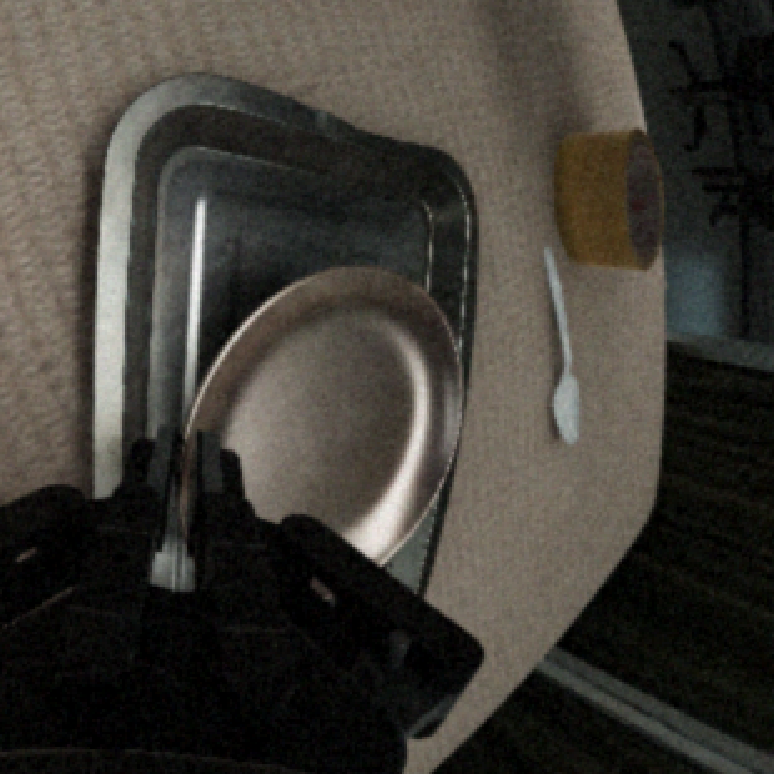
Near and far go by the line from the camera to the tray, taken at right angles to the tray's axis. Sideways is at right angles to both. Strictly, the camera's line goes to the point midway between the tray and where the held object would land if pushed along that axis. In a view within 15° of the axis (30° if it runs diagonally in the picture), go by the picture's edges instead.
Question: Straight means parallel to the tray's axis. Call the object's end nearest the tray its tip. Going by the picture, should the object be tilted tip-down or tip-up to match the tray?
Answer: tip-down
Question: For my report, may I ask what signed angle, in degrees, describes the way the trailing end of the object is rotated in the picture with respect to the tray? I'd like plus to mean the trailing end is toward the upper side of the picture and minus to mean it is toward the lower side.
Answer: -4°
